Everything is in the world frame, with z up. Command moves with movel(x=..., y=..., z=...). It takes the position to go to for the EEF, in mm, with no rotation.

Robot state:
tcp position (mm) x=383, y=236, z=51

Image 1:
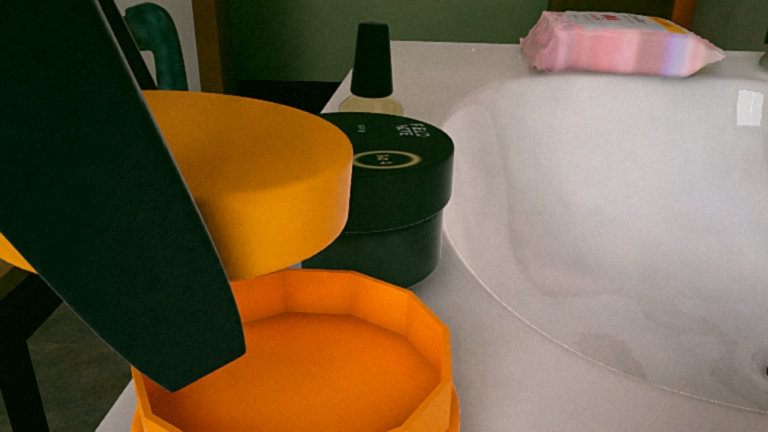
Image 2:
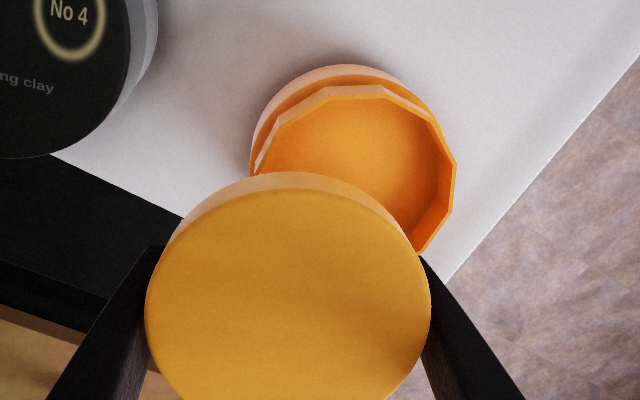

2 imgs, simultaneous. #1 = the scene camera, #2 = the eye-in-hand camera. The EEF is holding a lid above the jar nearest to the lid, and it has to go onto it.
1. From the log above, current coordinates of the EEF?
x=383, y=236, z=51

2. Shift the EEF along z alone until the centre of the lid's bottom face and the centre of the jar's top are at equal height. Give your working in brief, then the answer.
Now at x=383, y=236, z=51
Move by x=0, y=0, z=-26
x: 383 + 0 = 383
y: 236 + 0 = 236
z: 51 - 26 = 25
Answer: movel(x=383, y=236, z=25)

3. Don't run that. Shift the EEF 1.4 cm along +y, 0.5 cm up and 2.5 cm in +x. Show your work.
Now at x=383, y=236, z=51
Move by x=25, y=14, z=5
x: 383 + 25 = 408
y: 236 + 14 = 250
z: 51 + 5 = 56
Answer: movel(x=408, y=250, z=56)
